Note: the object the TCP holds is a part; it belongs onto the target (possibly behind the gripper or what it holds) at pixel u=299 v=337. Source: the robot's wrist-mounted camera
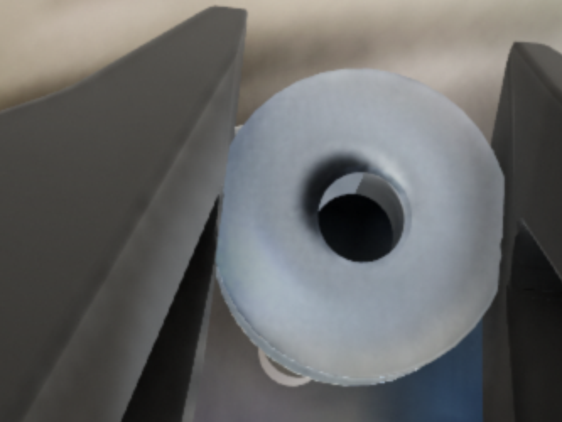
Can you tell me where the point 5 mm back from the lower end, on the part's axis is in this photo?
(357, 224)
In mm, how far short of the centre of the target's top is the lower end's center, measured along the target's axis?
Hard to tell from nearly end-on: probably 1 to 13 mm. A look from the side would settle it.
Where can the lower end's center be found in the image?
(352, 235)
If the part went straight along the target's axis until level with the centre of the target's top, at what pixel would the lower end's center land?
(349, 240)
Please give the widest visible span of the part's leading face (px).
290
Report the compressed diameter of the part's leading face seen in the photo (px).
277
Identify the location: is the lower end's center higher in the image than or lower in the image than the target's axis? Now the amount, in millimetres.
7.0 mm higher
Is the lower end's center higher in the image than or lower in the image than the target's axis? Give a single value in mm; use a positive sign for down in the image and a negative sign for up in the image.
-7.0
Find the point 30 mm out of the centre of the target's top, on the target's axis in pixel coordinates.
(324, 292)
